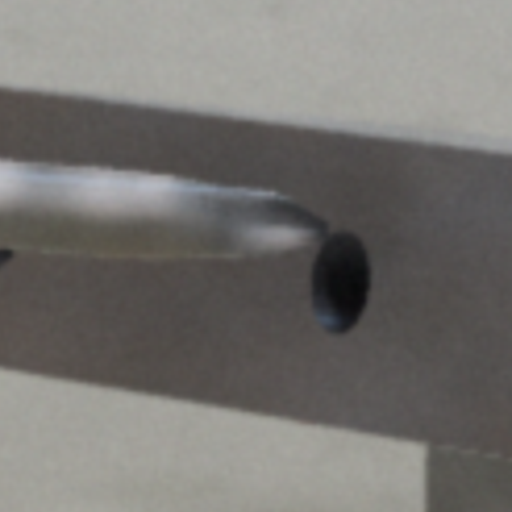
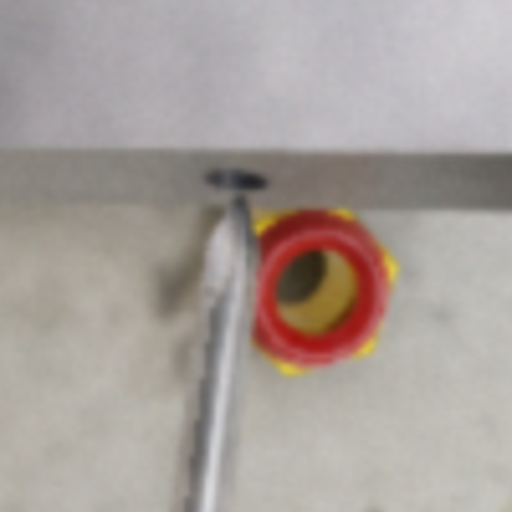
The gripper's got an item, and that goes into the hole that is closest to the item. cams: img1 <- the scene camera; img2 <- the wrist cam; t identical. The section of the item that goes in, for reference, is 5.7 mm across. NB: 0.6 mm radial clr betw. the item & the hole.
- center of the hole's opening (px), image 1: (340, 282)
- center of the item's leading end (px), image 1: (326, 231)
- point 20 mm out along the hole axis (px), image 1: (88, 259)
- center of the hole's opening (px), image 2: (235, 180)
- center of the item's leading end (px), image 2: (241, 196)
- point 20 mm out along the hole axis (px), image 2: (214, 375)
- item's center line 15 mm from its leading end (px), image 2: (221, 345)
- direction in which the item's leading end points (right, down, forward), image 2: [0.10, -0.90, 0.43]
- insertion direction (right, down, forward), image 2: [0.08, -0.89, 0.45]
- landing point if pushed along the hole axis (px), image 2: (243, 170)
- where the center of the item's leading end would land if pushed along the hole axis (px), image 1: (360, 234)

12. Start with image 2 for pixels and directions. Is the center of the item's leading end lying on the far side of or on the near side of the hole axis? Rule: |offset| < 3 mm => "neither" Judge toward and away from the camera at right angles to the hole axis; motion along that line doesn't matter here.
near side

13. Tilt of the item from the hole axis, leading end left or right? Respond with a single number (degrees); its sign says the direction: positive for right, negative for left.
1.3

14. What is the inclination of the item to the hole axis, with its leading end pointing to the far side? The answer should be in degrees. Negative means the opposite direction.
-1.1

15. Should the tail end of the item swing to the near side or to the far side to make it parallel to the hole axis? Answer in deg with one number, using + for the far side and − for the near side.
-1.1

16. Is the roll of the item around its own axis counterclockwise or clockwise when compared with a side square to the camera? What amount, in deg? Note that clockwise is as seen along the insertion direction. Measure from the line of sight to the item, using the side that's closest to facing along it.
Hard to tell from this view: somewhere between 15.0 deg clockwise and 28.0 deg counterclockwise. I'd look again from closer, or from another side.
